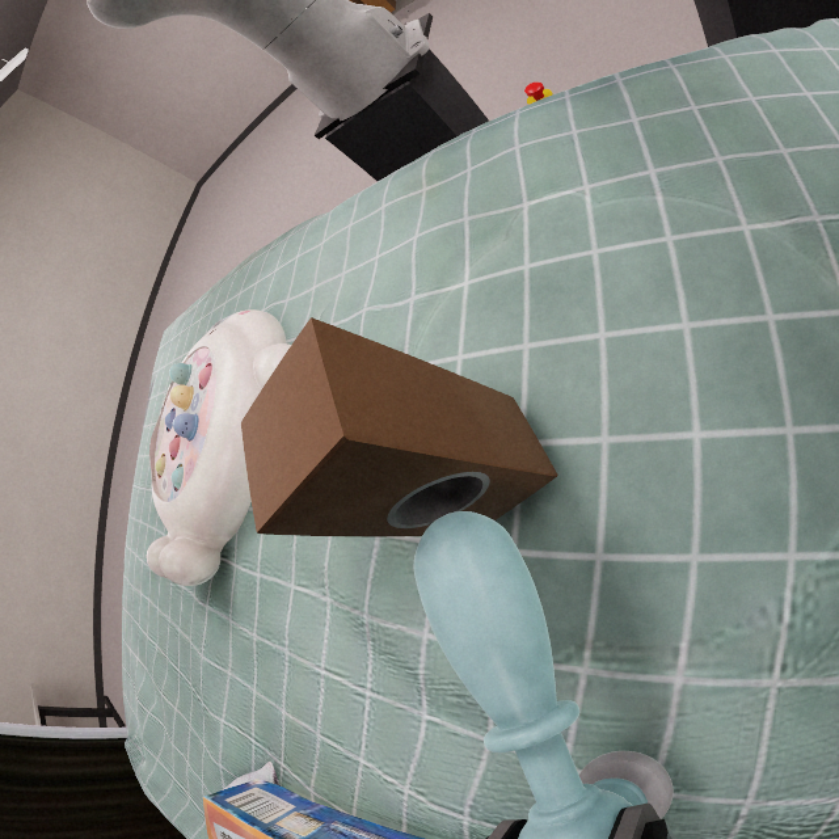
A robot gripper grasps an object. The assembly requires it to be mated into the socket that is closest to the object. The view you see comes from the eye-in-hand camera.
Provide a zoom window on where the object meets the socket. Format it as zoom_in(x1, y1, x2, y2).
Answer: zoom_in(110, 310, 630, 830)
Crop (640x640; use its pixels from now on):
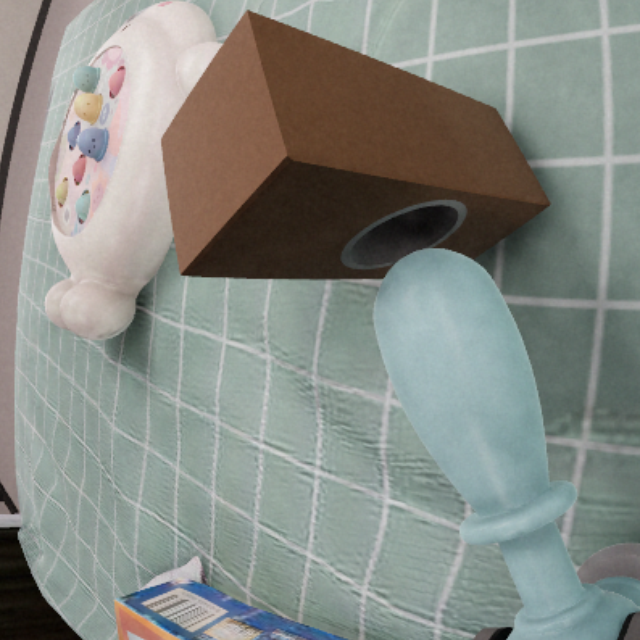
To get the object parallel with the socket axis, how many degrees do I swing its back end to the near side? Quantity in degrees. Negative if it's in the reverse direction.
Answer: 1
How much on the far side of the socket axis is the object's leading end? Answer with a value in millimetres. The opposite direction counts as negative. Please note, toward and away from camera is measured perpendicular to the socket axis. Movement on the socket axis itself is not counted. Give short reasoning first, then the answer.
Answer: Leading end at (413,255), socket at (404,237)
Gap along the axis ≈ 10.9 mm
Pushed straight in, it lands at (398,217)
Its miss has a component of 20.9 px to the near side
Scale that way ≈ 1.42 px/mm
Offset = 20.9 / 1.42 = 14.7 mm
=> -14.7
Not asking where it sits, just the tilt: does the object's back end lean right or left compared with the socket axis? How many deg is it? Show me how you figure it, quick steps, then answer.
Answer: Leading end at (413,255)
50 mm back along its center line: (491,448)
If it were straight, that would be at (494,447)
The difference has a component of 3.4 px left
At about 4.58 px/mm, that's 3.4 / 4.58 = 0.7 mm
Its back end leans asin(0.7 / 50) = 1° that way, so its leading end points right
=> Left, 1°
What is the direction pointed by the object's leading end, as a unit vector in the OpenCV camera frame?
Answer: [-0.32, -0.78, 0.53]
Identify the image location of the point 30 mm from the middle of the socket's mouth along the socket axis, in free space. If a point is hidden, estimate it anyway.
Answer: (445,336)
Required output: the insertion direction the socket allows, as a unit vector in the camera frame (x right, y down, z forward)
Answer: [-0.33, -0.77, 0.54]
